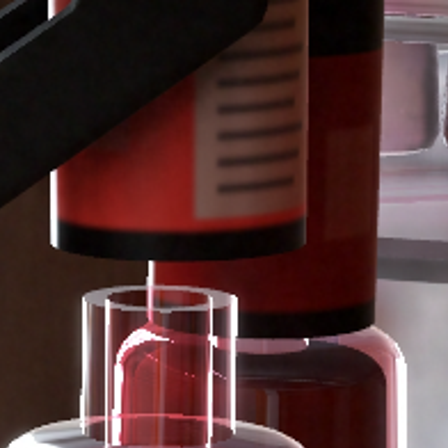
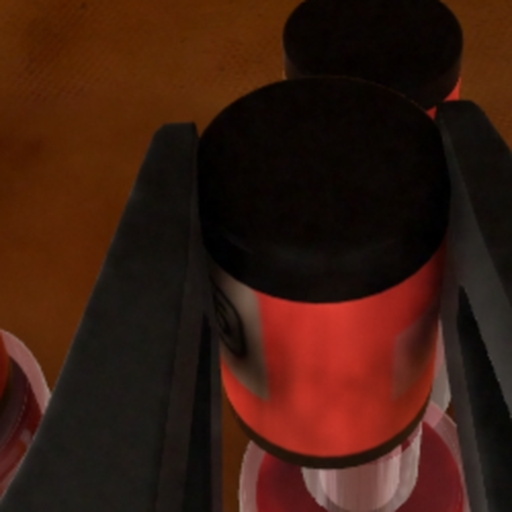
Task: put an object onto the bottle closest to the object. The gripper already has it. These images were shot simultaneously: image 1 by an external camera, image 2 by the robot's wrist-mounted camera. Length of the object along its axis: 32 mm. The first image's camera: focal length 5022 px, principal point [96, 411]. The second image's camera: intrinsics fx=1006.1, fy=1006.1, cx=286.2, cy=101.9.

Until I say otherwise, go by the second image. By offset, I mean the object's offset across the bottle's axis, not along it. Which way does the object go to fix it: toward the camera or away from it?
Toward the camera, 1.4 mm.
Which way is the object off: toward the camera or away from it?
Away from the camera, 1.4 mm.
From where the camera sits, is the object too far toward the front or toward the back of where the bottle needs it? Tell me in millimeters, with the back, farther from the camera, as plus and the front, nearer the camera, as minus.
+1.4 mm
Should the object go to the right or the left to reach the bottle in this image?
The right
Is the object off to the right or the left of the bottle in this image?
The left
